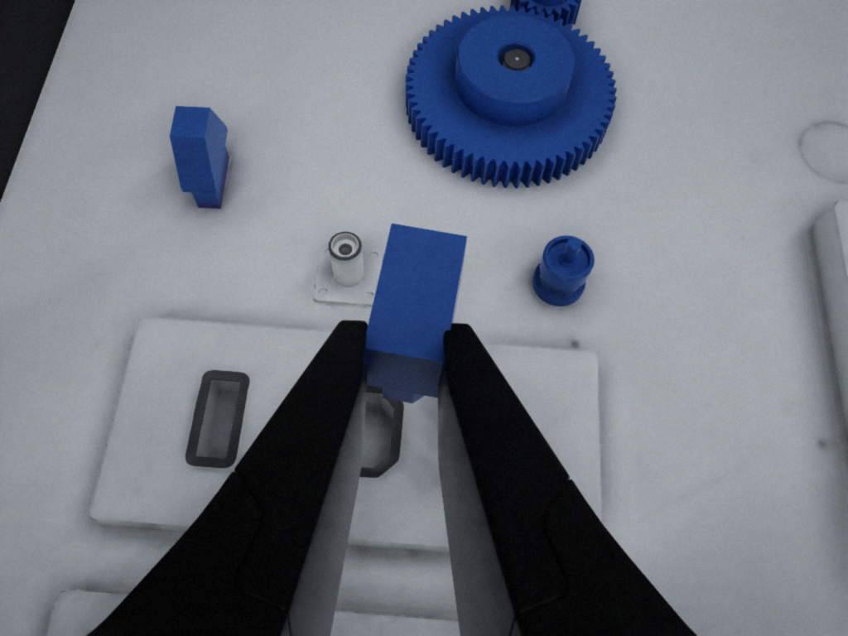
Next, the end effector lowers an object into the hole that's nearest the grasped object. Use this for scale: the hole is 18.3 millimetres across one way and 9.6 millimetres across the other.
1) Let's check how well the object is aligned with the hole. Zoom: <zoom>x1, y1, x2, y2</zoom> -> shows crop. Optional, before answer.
<zoom>220, 150, 560, 490</zoom>
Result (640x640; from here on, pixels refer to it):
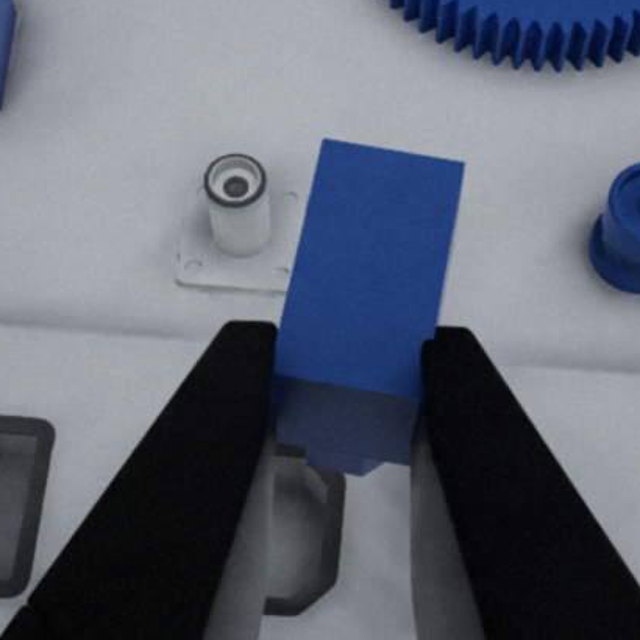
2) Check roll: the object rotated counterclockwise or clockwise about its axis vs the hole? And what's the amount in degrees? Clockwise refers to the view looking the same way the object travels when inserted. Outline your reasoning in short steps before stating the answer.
Across its leading end, its midline runs from (326, 379) to (406, 394)
Matched to the hole, that would run from (325, 384) to (407, 389)
So it's rolled about 8° clockwise
=> Clockwise, 8°
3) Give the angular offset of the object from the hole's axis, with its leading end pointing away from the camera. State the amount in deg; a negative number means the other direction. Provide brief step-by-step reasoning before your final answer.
Leading end at (366, 387)
20 mm back along its center line: (369, 302)
If it were straight, that would be at (369, 298)
The difference has a component of 4.0 px closer to the camera
At about 10.8 px/mm, that's 4.0 / 10.8 = 0.4 mm
Its top leans asin(0.4 / 20) = 1° that way, so its leading end points farther from the camera
=> 1
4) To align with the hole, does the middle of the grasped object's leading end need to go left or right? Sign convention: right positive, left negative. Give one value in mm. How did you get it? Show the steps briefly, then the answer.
Leading end at (366, 387), hole at (285, 525)
Gap along the axis ≈ 46.9 mm
Pushed straight in, it lands at (360, 525)
Its miss has a component of 75.6 px right
Scale that way ≈ 7.92 px/mm
Offset = 75.6 / 7.92 = 9.5 mm
=> -9.5
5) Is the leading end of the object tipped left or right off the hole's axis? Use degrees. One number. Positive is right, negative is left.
0
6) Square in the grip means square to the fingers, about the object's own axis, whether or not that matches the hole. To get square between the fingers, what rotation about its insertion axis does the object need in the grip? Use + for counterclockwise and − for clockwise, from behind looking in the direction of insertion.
10°
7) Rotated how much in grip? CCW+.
-10°
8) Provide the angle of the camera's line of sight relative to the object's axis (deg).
21°
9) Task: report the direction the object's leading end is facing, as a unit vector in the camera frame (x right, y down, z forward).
[-0.03, 0.40, 0.92]
